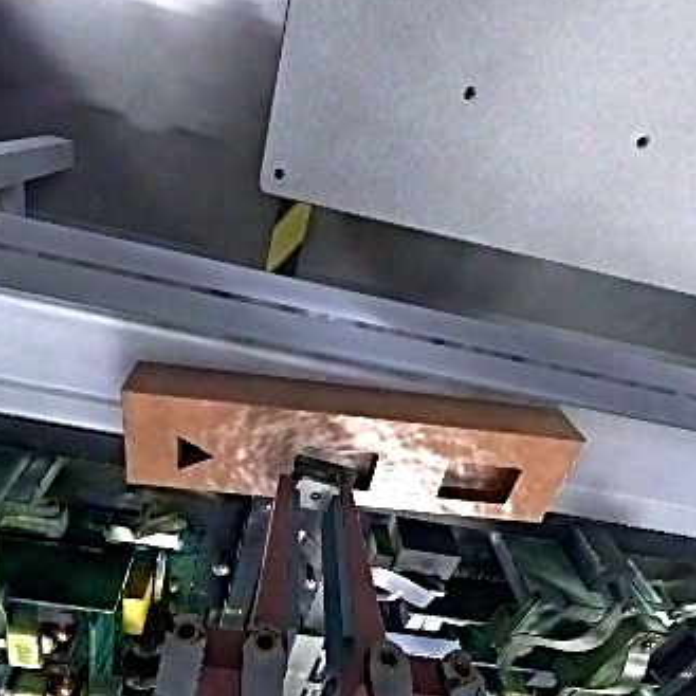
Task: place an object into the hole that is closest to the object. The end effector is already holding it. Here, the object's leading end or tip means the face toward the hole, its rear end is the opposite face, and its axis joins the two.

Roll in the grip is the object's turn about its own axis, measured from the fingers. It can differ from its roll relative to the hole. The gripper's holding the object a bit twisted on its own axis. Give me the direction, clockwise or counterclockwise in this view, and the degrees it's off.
Clockwise, 6°
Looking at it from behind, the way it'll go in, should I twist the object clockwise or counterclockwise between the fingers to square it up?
counterclockwise
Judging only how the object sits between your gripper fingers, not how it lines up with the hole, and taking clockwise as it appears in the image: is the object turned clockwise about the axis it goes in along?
Yes
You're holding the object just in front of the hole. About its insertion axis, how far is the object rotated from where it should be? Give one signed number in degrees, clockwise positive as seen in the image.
+9°
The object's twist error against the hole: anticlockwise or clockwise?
The twist error is clockwise.
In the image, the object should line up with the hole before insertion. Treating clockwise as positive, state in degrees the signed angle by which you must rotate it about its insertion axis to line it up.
-9°
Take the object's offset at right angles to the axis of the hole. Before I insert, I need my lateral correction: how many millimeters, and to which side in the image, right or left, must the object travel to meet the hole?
6.3 mm, right
